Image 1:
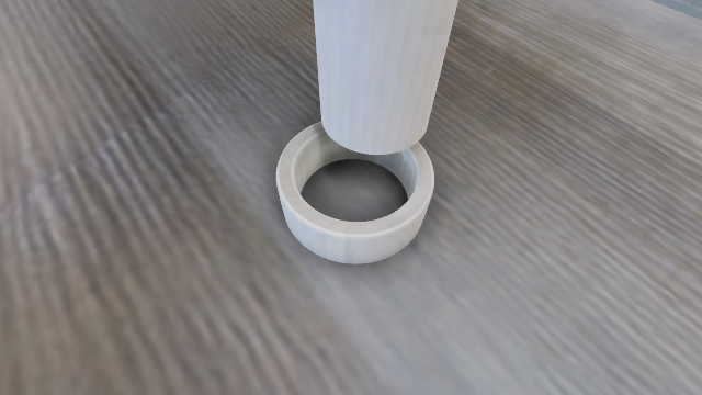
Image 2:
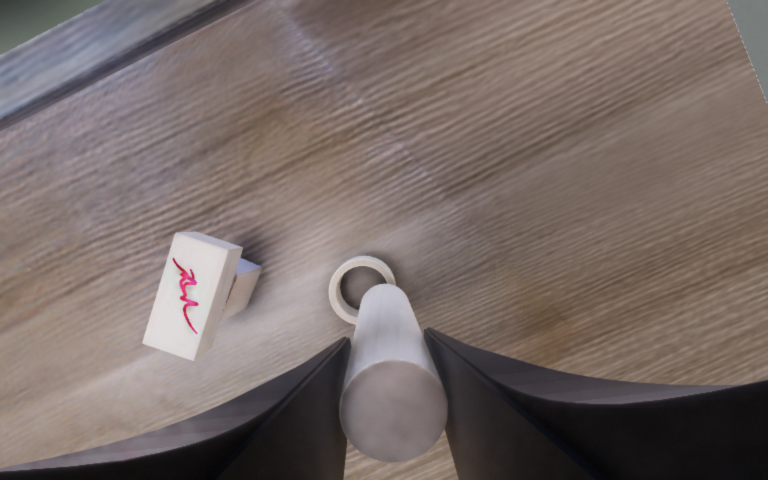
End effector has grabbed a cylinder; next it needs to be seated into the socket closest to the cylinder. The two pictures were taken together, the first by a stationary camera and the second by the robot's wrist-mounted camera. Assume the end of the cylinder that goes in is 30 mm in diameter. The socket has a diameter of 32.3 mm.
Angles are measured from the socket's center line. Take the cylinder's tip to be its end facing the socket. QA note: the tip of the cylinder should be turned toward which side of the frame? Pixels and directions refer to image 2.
Right
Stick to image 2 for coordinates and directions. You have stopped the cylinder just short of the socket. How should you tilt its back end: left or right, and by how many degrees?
Left, 1.5°
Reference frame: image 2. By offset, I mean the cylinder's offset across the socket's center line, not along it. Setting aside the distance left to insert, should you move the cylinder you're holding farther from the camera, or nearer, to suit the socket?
Nearer
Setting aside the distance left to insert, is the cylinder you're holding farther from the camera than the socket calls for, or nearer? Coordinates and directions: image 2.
Farther
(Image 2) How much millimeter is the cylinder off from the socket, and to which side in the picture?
15 mm to the right
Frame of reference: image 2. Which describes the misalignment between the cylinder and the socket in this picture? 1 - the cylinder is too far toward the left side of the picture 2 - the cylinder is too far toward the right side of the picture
2
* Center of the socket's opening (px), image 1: (355, 167)
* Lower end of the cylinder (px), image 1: (374, 116)
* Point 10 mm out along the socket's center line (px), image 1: (356, 140)
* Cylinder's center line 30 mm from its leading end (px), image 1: (384, 5)
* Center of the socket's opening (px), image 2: (362, 292)
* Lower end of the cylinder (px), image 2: (385, 308)
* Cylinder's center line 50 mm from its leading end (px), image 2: (387, 345)
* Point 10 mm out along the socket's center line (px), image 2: (360, 296)
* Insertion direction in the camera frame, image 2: [0.01, -0.06, 1.00]
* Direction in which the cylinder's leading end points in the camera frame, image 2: [-0.02, -0.06, 1.00]
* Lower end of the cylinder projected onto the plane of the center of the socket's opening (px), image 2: (385, 306)
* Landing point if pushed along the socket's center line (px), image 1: (373, 127)
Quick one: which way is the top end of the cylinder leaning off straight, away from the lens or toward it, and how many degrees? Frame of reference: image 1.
Away from the lens, 1.5°
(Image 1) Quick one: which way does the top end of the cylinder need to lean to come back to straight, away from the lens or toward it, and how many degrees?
Toward the lens, 1.5°
